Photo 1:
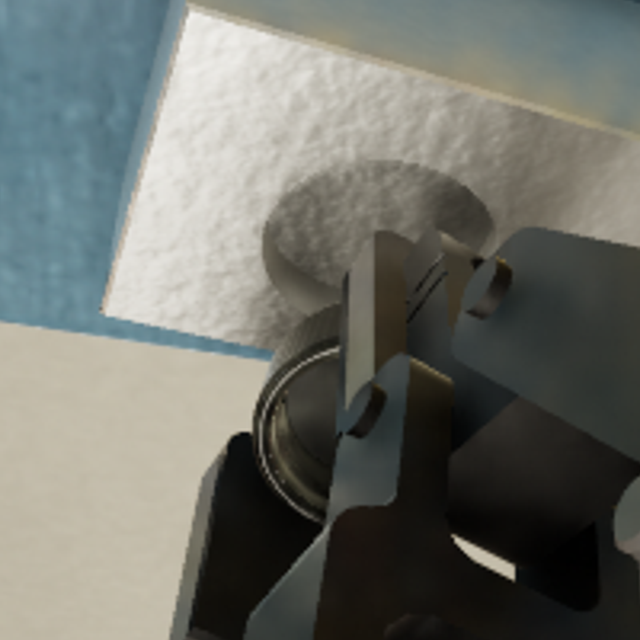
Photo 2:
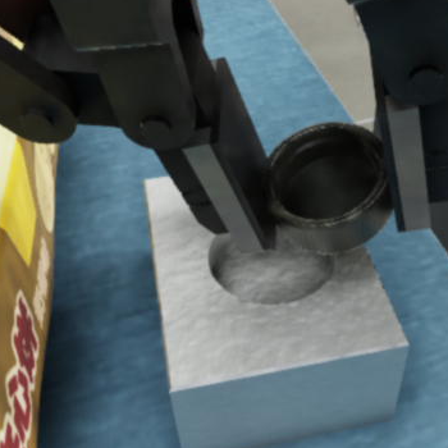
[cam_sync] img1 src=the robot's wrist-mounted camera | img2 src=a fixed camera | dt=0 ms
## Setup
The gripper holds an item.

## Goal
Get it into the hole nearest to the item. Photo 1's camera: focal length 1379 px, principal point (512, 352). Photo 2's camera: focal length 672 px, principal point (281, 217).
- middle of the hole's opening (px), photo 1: (381, 252)
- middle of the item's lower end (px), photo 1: (375, 390)
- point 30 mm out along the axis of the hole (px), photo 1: (383, 447)
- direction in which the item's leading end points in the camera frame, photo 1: [-0.04, -0.48, 0.88]
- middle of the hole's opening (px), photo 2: (272, 254)
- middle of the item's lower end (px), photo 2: (334, 203)
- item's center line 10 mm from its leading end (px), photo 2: (325, 177)
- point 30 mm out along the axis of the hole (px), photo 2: (270, 146)
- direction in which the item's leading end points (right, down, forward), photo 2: [0.25, 0.54, 0.81]
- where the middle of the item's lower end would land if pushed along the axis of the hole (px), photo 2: (332, 230)
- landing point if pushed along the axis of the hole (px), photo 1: (374, 341)

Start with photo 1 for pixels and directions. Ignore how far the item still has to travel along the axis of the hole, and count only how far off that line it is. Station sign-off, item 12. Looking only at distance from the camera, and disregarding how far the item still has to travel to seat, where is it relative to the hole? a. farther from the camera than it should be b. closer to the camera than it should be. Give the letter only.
a

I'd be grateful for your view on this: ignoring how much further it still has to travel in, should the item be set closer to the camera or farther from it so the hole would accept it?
closer

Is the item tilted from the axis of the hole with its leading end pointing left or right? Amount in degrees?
3° right

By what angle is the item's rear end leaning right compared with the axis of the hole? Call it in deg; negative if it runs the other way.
-3

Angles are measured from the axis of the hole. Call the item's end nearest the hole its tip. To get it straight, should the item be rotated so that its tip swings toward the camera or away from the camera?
Toward the camera

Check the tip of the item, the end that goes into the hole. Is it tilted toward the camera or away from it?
Away from it
